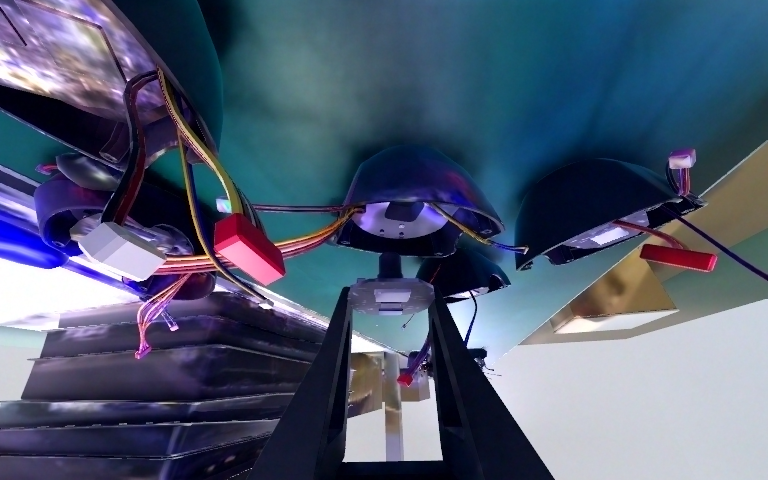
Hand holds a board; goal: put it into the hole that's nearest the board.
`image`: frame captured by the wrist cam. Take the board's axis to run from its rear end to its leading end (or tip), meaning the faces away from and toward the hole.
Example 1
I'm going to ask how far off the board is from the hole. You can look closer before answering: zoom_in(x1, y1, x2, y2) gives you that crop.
zoom_in(290, 120, 480, 310)
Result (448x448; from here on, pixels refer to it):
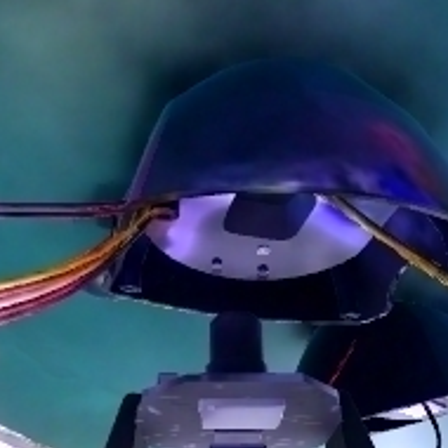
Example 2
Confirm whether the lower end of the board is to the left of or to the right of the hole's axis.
left
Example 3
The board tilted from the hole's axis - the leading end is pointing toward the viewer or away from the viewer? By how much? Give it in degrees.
toward, 3°
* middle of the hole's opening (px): (268, 213)
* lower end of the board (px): (235, 319)
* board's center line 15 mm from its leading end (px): (236, 383)
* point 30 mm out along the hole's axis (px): (276, 317)
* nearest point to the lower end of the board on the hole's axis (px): (277, 318)
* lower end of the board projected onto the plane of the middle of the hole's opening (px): (231, 215)
